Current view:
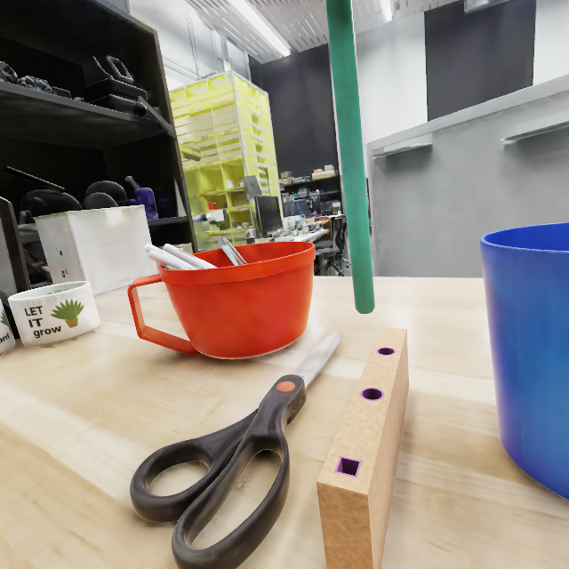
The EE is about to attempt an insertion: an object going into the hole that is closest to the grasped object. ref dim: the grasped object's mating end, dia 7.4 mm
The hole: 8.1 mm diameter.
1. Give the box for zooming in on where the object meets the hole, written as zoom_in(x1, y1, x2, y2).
zoom_in(260, 220, 490, 450)
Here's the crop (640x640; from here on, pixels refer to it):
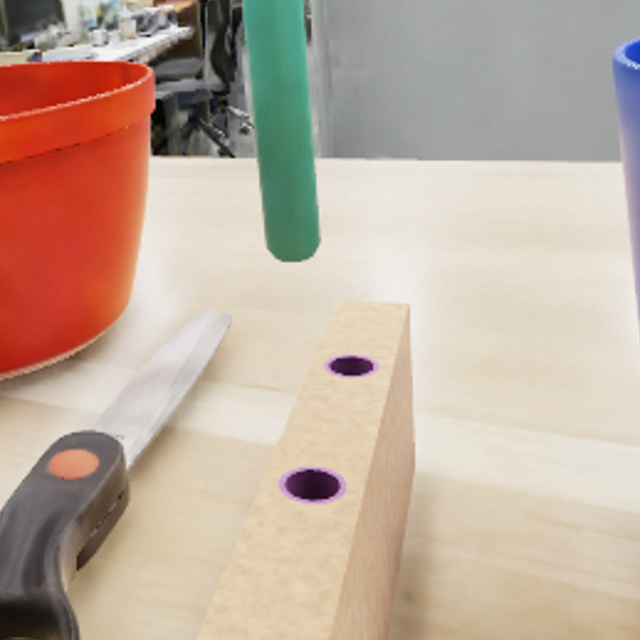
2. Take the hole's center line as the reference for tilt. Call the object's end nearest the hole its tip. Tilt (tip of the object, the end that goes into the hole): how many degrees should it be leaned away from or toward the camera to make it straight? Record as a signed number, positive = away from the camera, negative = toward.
-4°
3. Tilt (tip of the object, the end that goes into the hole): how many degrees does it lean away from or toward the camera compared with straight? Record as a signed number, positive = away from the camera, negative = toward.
4°
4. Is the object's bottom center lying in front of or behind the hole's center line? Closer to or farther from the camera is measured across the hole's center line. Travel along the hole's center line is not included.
in front
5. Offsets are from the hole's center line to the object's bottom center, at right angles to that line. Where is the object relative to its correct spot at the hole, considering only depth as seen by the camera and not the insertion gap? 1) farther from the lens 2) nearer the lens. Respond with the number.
2
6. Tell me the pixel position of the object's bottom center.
[294, 254]
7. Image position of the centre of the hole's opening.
[312, 484]
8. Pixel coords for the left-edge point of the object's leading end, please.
[266, 256]
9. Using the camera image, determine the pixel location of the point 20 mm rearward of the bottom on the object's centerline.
[281, 112]
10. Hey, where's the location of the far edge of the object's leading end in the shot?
[293, 244]
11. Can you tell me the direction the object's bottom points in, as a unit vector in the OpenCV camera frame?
[0.15, 0.95, 0.29]
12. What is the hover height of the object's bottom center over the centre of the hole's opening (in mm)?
37.1
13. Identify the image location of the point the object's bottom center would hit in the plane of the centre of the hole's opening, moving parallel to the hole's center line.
[310, 495]
